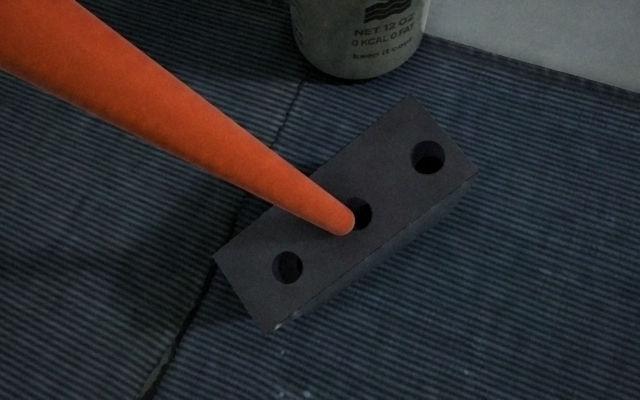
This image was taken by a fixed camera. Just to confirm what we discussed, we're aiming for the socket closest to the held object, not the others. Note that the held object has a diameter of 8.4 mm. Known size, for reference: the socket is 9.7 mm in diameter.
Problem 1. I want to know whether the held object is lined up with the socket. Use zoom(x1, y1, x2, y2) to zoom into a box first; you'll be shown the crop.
zoom(310, 160, 420, 270)
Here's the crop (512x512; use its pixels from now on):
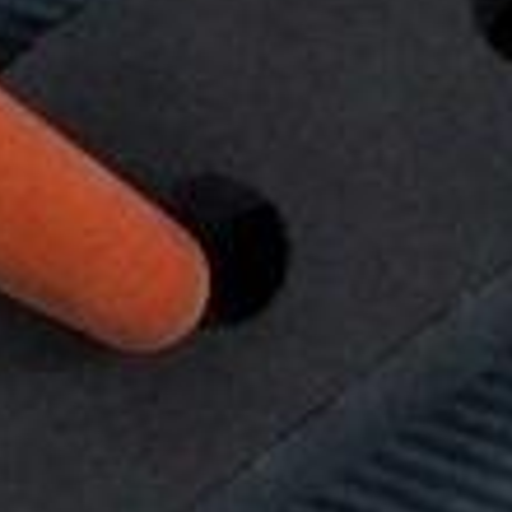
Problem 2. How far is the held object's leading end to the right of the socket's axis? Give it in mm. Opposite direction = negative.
-3.4
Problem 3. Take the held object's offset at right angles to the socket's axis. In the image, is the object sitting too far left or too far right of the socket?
Left
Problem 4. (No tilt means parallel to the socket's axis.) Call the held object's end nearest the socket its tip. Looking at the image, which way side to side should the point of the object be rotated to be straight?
Left
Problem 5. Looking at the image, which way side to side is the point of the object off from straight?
Right
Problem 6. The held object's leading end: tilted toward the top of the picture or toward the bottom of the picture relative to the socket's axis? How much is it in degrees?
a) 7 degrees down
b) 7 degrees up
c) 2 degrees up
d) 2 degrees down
a
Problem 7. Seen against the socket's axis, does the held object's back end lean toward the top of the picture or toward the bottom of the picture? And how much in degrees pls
up, 7 degrees
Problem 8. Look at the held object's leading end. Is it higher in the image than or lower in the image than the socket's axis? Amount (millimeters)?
lower, 2.2 mm
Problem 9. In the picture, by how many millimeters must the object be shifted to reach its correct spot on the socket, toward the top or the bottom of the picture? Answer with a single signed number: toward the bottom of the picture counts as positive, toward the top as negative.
-2.2 mm
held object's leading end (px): (146, 286)
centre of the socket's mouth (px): (210, 251)
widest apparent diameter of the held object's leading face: 136 px
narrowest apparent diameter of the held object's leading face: 129 px
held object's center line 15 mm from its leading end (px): (73, 240)
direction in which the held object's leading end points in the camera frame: [0.31, 0.21, 0.93]
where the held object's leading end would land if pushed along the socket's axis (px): (156, 287)
